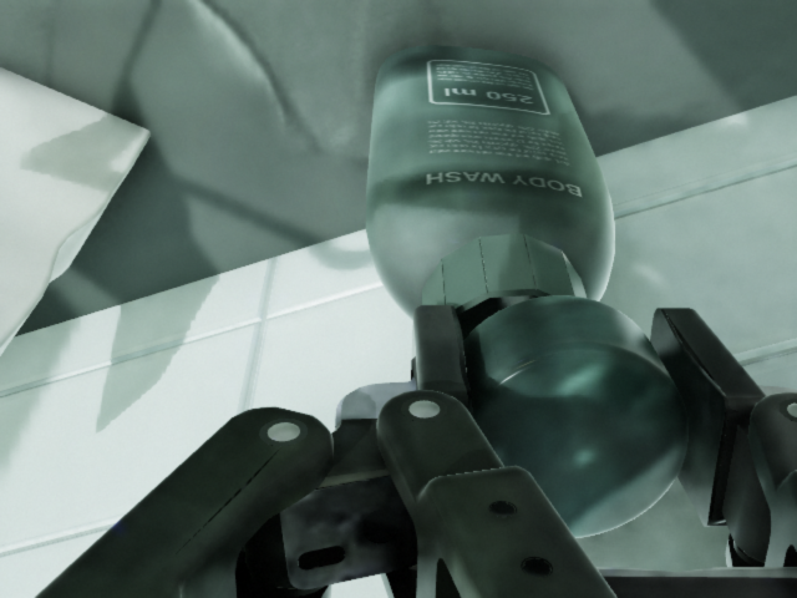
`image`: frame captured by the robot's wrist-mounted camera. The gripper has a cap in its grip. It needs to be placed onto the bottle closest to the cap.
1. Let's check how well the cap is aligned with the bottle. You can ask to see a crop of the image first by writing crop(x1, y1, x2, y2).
crop(317, 118, 797, 598)
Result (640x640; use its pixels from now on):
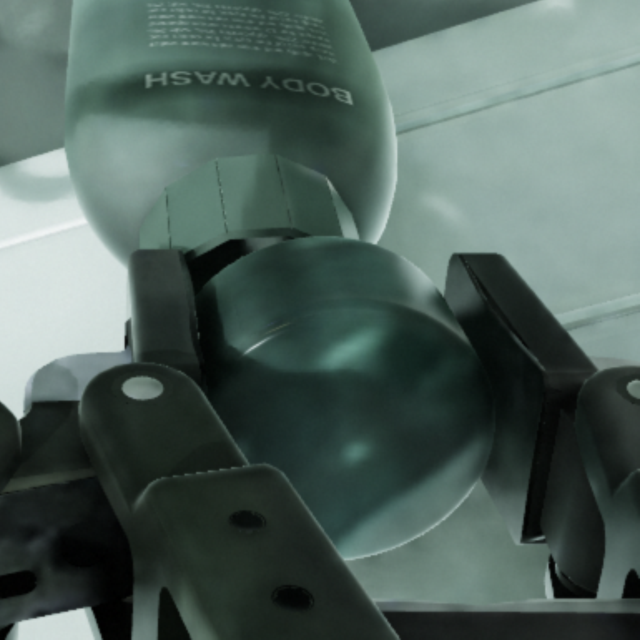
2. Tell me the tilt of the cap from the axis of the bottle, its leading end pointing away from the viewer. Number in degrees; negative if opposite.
+11
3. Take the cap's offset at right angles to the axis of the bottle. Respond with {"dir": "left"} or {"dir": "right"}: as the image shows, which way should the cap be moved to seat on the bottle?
{"dir": "left"}
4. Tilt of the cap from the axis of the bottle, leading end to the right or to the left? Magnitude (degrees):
left, 3 degrees
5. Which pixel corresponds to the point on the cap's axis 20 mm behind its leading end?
(341, 429)
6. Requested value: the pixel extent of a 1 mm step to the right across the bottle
7.2
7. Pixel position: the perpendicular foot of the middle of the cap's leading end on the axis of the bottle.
(263, 350)
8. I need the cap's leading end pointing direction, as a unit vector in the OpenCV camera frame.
[-0.02, -0.38, 0.92]
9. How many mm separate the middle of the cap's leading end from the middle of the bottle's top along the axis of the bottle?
5.7 mm
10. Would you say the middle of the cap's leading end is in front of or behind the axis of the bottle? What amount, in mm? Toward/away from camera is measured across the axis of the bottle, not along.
behind, 1.9 mm
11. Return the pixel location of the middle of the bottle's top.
(259, 325)
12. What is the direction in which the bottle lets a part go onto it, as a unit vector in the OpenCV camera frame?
[-0.01, -0.55, 0.83]
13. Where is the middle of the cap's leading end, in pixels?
(312, 352)
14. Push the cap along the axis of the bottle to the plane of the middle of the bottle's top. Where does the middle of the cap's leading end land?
(306, 326)
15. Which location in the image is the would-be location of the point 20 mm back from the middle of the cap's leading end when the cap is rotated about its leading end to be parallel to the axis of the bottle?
(336, 455)
